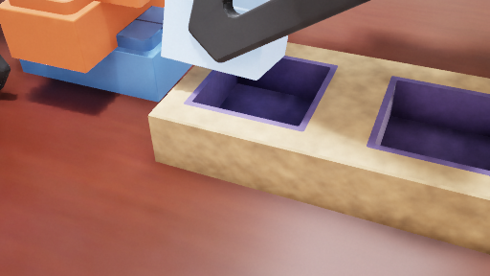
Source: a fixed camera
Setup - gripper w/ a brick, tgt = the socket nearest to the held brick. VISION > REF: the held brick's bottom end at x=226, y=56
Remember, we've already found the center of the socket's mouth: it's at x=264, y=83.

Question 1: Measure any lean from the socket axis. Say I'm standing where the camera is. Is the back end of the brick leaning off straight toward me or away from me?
Away
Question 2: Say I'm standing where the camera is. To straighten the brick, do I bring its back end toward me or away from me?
Toward
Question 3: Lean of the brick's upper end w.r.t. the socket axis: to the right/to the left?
right
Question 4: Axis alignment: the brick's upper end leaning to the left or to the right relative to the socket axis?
right
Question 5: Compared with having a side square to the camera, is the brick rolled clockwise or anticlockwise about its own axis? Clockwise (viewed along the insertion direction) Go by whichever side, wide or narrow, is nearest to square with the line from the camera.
clockwise
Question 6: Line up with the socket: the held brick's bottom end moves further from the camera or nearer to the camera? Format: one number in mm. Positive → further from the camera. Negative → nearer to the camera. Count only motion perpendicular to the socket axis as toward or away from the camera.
-7.1
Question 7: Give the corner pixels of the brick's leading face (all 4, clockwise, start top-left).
x=160, y=56, x=201, y=35, x=285, y=55, x=256, y=80
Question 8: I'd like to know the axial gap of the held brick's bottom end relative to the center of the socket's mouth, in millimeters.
6.5
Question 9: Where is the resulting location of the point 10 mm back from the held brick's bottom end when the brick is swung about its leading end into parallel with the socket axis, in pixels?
x=225, y=28
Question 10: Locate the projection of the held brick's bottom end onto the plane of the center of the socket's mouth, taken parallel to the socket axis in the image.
x=227, y=73
